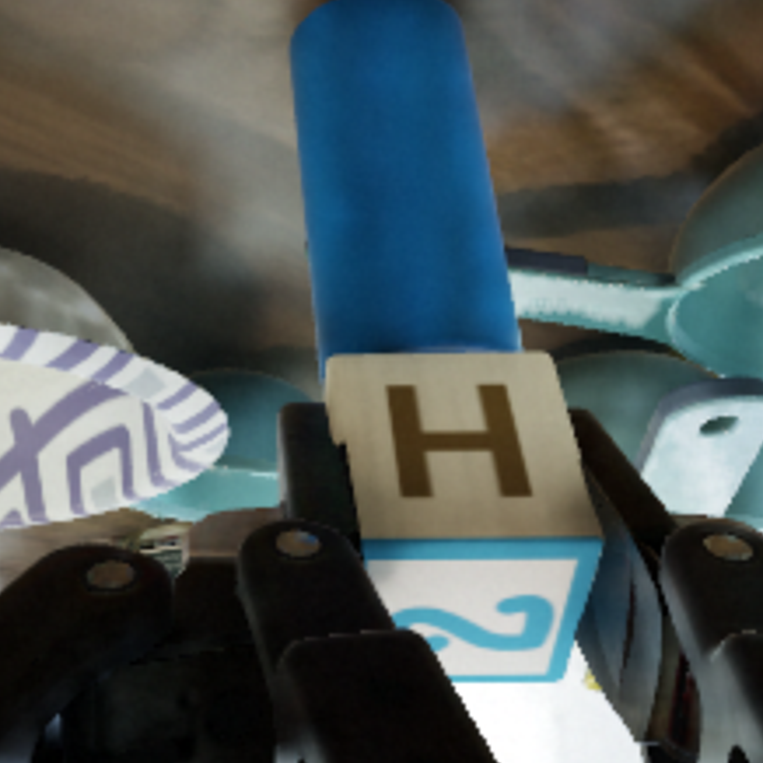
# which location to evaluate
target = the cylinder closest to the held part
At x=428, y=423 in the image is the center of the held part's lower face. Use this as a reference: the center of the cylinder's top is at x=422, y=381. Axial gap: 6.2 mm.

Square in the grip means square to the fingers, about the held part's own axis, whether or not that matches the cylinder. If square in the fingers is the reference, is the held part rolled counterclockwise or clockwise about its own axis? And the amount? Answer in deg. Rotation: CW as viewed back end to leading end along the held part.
2 degrees counterclockwise
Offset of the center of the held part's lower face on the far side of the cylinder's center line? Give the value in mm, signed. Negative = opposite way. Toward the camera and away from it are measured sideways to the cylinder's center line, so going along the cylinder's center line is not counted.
0
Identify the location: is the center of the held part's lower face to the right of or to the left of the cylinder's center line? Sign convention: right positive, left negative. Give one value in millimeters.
0
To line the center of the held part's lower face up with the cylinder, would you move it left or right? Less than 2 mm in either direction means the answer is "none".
none
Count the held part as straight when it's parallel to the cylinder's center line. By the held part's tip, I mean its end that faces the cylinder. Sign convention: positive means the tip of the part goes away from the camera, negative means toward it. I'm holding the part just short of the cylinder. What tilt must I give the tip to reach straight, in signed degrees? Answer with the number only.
-23
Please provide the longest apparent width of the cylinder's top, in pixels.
205
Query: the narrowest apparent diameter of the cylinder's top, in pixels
68
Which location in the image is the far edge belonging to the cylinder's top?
x=427, y=413
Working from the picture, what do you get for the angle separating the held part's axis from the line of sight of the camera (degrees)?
49
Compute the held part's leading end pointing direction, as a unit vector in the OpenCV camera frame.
[-0.02, -0.62, 0.79]
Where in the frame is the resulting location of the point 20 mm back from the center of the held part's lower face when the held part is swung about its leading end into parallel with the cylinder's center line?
x=448, y=569
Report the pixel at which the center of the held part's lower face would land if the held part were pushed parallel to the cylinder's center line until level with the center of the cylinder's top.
x=422, y=381
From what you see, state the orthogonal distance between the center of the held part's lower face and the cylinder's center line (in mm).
0
